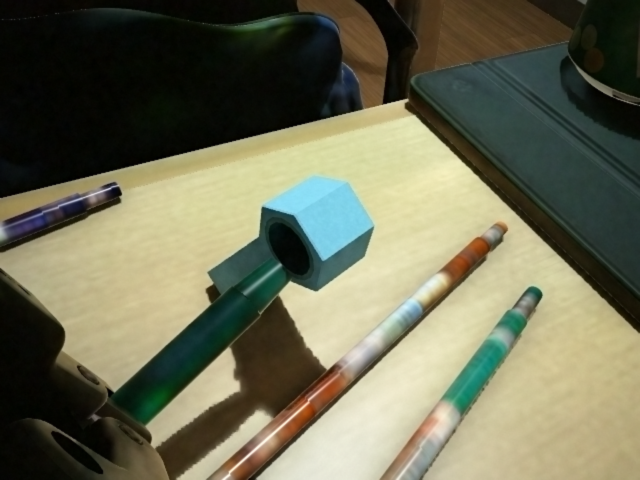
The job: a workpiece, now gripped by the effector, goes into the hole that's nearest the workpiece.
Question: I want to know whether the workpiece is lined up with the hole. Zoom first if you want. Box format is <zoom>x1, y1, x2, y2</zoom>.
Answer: <zoom>140, 160, 360, 380</zoom>
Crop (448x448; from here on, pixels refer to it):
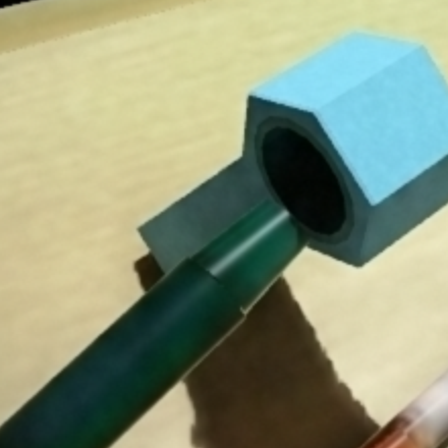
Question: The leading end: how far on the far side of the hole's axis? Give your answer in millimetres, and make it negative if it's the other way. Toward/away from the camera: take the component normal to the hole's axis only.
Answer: 5.2
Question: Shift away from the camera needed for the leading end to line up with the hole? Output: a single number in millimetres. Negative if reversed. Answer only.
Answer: -5.2
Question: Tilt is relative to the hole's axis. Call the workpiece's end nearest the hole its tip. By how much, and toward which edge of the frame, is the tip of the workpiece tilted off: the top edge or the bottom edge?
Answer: 9.1° toward the top edge
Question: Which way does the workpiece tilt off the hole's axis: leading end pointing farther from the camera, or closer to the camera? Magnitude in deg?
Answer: Closer, 14.7°
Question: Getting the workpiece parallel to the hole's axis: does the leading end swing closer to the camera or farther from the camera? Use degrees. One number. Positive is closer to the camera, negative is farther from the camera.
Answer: -14.7
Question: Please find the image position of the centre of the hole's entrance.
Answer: [302, 181]
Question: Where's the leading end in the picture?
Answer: [287, 220]
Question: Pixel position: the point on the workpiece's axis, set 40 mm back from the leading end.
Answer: [67, 425]
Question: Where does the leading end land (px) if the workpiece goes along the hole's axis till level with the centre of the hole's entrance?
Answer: [301, 211]
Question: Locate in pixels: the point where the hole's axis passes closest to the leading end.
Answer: [288, 190]
